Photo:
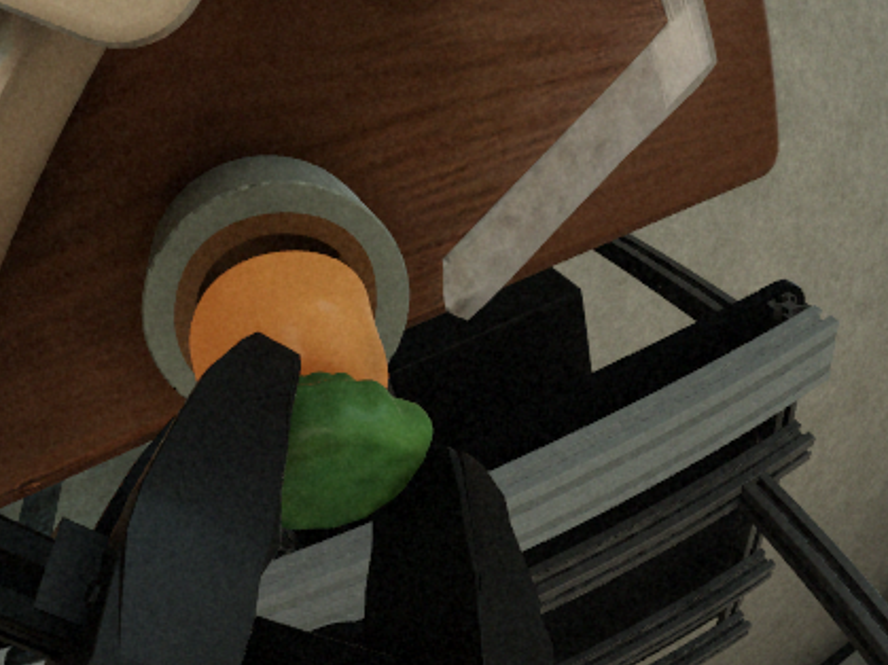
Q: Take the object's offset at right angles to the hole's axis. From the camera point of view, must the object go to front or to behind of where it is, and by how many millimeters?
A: To behind, 7.9 mm
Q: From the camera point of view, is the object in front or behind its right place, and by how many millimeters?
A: In front, 7.9 mm
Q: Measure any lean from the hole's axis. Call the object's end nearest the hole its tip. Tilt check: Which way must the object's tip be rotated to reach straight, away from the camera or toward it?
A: The tip must be rotated 9° away from the camera.
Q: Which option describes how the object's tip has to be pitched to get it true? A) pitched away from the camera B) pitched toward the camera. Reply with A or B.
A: A
